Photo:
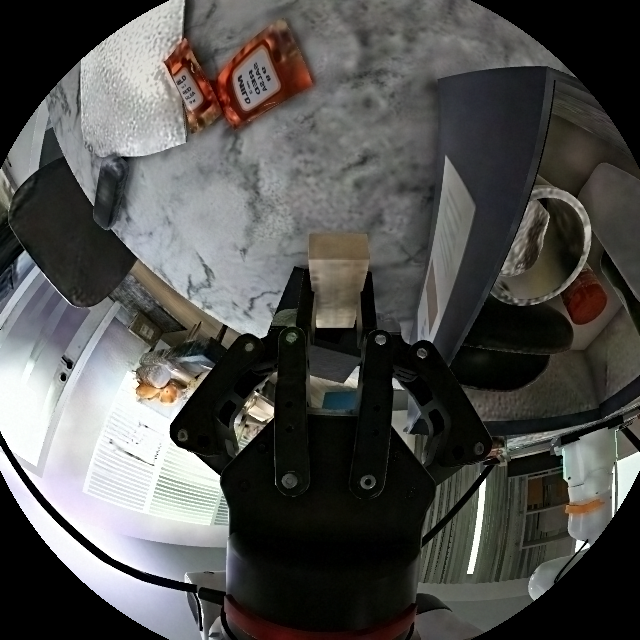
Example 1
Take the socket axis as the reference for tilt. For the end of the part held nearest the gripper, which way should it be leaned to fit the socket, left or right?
right
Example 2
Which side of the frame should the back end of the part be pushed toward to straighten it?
Right
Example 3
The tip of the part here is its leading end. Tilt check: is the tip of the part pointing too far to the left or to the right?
right
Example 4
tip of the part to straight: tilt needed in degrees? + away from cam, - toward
-16°
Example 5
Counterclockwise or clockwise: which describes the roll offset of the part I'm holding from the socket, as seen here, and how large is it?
Counterclockwise, 11°.
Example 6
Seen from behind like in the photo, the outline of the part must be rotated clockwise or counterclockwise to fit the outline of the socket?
clockwise
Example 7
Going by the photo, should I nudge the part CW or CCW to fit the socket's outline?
Nudge it 11° CW.
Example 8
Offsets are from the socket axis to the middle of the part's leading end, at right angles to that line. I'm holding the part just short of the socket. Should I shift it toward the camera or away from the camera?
I should shift it away from the camera.
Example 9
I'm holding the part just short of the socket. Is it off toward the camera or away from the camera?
It's off toward the camera.
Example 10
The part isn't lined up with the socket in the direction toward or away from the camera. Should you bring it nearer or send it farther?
Farther
